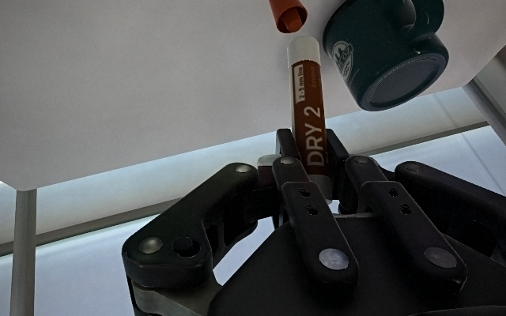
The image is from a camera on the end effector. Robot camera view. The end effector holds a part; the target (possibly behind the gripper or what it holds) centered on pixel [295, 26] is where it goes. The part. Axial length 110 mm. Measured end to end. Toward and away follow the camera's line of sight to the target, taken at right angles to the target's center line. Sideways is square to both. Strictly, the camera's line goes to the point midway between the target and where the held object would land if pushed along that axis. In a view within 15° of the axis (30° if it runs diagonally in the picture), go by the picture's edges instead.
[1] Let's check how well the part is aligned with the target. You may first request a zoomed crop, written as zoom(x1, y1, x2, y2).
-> zoom(260, 0, 360, 100)
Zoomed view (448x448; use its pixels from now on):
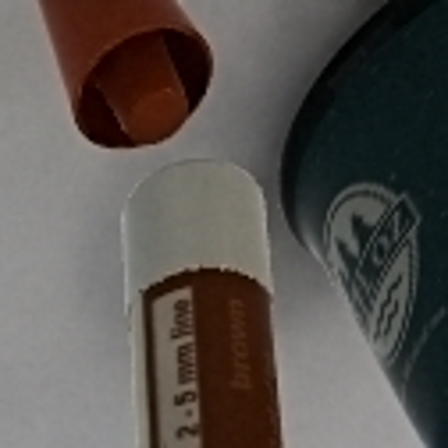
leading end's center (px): (192, 206)
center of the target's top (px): (158, 118)
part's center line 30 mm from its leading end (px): (207, 405)
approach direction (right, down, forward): [-0.28, -0.86, 0.43]
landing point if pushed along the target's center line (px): (164, 149)
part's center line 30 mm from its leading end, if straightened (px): (281, 386)
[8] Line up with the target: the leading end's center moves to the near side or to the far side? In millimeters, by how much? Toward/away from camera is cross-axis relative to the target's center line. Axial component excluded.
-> near side, 5.3 mm
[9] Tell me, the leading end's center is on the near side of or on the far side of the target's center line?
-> far side
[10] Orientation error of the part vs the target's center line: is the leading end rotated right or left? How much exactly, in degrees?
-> right, 17 degrees
